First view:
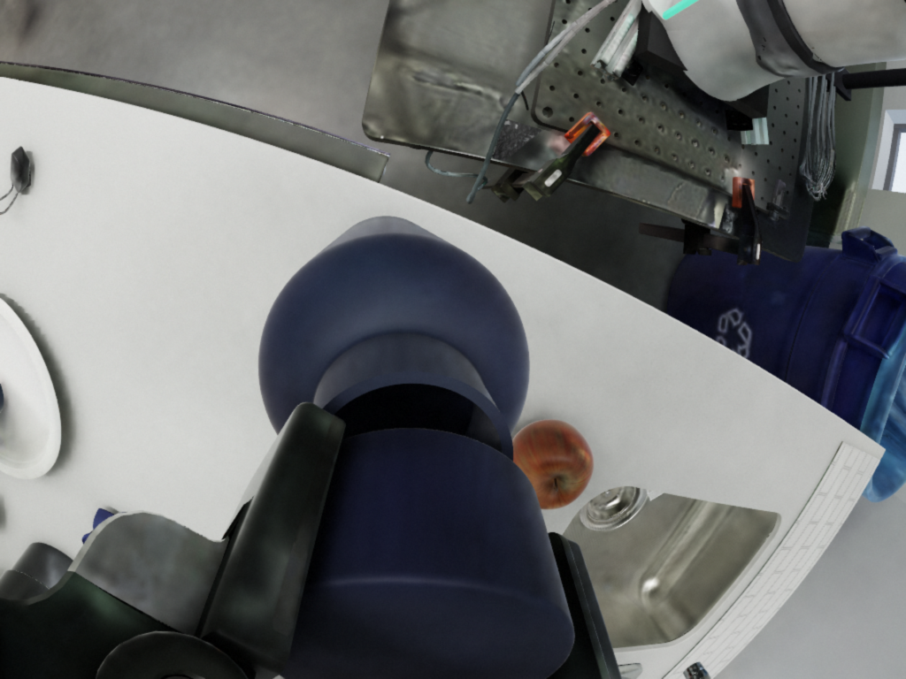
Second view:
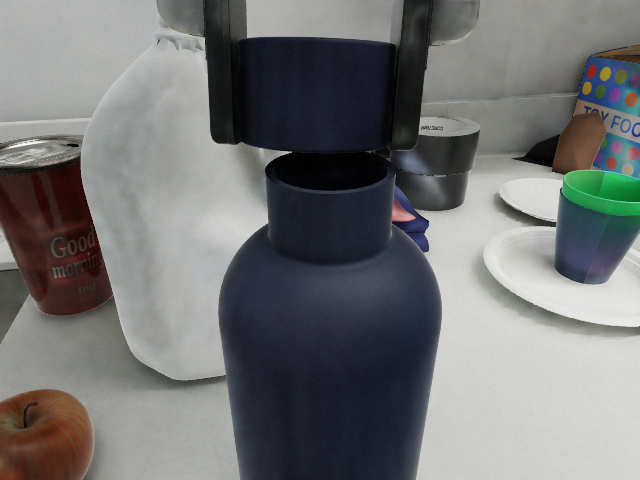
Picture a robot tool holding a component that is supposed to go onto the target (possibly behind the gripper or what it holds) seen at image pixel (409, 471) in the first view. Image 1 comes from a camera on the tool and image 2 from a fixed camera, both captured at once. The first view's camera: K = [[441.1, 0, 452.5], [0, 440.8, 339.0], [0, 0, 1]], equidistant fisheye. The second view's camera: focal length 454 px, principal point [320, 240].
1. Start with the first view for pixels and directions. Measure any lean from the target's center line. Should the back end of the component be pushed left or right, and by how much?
Right, 6.9°
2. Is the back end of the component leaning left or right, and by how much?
Left, 6.9°
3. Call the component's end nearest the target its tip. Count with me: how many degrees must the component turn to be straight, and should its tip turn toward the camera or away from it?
5.7 degrees, away from the camera.
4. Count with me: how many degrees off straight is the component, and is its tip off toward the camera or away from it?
5.7 degrees, toward the camera.
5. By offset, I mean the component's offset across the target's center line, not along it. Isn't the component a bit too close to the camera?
No
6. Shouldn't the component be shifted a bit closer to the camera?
Yes
